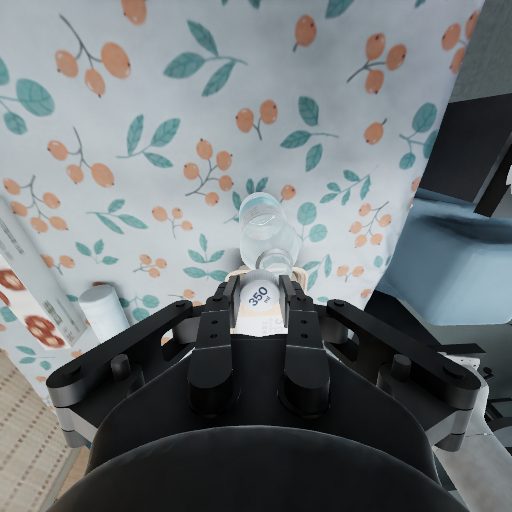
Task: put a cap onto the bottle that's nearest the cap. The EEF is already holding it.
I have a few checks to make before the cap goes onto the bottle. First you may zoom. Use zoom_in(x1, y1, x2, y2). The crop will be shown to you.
zoom_in(190, 240, 310, 360)
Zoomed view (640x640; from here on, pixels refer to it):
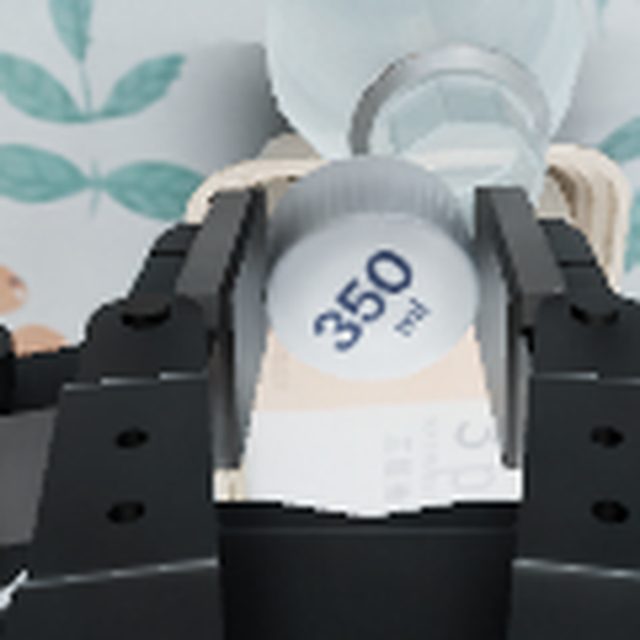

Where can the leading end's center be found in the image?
(367, 239)

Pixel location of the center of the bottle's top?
(465, 189)

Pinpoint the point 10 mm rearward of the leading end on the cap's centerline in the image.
(371, 282)

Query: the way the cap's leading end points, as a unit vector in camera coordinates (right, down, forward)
[-0.04, -0.48, 0.88]

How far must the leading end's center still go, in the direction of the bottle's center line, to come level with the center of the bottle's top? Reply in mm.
3.0 mm

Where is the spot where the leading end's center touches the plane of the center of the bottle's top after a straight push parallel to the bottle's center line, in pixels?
(365, 226)

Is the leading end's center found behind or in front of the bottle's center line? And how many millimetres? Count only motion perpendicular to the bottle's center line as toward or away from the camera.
behind, 3.2 mm

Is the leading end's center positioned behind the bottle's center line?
yes

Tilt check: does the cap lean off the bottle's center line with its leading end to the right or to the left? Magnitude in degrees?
right, 2°
